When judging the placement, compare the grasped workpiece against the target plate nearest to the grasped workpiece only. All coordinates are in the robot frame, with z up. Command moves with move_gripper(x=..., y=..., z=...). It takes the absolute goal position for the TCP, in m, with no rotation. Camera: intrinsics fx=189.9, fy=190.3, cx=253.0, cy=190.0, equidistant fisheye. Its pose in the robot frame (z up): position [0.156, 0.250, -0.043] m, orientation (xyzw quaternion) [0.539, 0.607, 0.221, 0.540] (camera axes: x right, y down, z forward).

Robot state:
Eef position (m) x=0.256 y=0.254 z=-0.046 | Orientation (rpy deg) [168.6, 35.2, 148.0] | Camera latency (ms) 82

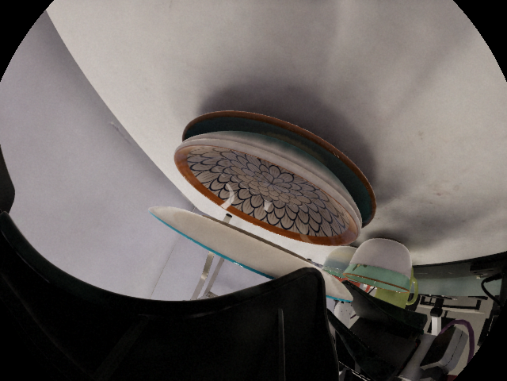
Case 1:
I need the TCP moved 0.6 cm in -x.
move_gripper(x=0.250, y=0.254, z=-0.046)
